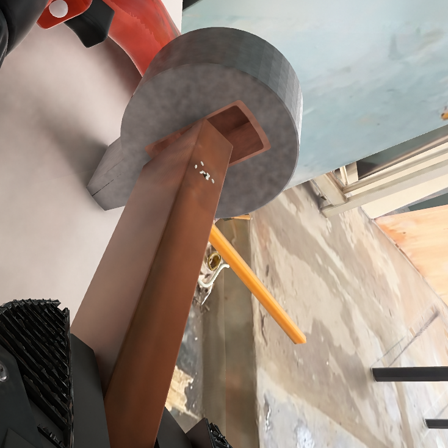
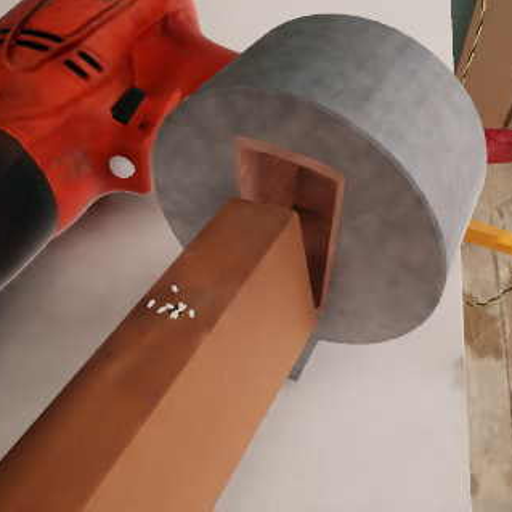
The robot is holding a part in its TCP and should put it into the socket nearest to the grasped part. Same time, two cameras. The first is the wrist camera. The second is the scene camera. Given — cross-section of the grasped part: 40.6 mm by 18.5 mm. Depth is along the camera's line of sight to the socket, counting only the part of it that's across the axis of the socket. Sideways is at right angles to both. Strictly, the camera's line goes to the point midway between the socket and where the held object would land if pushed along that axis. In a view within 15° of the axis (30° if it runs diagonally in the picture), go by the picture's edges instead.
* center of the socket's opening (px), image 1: (206, 147)
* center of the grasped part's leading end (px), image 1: (186, 157)
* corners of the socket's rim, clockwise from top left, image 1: (149, 147), (238, 103), (266, 147), (178, 186)
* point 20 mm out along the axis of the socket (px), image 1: (199, 172)
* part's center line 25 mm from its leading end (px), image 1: (174, 189)
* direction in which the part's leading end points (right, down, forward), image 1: [0.25, -0.57, 0.79]
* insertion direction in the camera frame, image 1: [0.24, -0.56, 0.79]
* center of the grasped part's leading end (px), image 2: (275, 264)
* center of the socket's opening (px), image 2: (283, 233)
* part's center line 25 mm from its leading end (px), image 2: (222, 341)
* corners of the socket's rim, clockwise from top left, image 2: (240, 143), (338, 178), (319, 309), (242, 275)
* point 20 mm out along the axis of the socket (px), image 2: (241, 292)
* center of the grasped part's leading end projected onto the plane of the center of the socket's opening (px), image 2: (279, 259)
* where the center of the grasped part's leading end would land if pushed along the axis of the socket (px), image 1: (187, 154)
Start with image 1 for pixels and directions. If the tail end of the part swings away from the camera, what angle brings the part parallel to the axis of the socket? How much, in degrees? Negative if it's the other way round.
-1
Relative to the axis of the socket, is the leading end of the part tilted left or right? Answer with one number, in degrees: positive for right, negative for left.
1
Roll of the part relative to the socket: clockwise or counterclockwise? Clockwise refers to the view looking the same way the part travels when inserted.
counterclockwise
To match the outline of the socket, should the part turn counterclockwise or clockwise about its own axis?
clockwise
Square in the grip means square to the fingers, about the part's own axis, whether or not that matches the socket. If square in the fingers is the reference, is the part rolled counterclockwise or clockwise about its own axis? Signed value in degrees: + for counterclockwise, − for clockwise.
-1
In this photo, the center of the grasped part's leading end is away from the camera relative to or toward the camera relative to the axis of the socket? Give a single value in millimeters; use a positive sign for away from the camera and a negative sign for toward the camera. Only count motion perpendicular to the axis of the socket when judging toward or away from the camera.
7
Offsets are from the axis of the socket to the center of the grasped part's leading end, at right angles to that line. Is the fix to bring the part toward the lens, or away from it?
Toward the lens, 7 mm.
